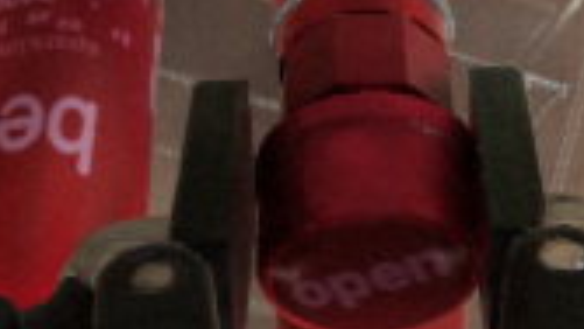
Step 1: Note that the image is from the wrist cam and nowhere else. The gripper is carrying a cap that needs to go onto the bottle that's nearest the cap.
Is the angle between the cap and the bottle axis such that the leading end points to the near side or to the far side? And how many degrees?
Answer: near side, 1.0°
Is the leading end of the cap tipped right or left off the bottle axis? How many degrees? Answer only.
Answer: right, 0.9°
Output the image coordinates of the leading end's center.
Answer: [368, 164]
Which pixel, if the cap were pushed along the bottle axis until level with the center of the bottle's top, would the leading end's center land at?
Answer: [366, 130]
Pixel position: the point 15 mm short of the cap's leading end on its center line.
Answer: [371, 263]
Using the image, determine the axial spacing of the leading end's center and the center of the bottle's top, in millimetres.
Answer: 5.8 mm
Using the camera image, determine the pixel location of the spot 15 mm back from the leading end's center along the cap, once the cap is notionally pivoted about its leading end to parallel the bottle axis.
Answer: [373, 262]
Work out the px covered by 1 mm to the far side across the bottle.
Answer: 4.8
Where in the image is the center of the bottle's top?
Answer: [367, 138]
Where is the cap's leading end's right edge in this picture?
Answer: [480, 159]
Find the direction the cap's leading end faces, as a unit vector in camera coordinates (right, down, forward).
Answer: [-0.06, -0.67, 0.74]
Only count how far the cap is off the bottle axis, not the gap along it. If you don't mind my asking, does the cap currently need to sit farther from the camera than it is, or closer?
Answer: farther
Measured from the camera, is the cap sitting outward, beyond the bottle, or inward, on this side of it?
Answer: Inward
